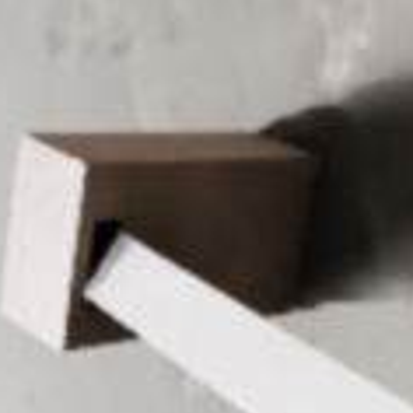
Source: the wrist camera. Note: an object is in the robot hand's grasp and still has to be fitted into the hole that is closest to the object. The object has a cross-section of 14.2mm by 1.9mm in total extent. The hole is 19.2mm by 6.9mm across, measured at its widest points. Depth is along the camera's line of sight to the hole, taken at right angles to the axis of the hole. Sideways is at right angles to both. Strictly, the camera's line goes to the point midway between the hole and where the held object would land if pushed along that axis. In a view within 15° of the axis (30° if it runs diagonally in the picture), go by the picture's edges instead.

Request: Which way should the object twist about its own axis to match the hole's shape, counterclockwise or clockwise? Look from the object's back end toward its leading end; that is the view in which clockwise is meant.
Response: counterclockwise
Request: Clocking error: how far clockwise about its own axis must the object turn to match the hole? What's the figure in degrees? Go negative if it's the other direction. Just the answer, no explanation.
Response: -28
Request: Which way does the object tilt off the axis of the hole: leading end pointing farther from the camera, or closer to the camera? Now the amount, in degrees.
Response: 10 deg farther
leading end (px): (105, 264)
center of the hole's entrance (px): (102, 266)
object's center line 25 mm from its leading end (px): (169, 307)
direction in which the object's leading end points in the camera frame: [-0.68, -0.27, 0.68]
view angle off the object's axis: 33 deg
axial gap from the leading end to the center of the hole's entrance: 0.9 mm
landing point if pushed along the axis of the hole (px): (102, 263)
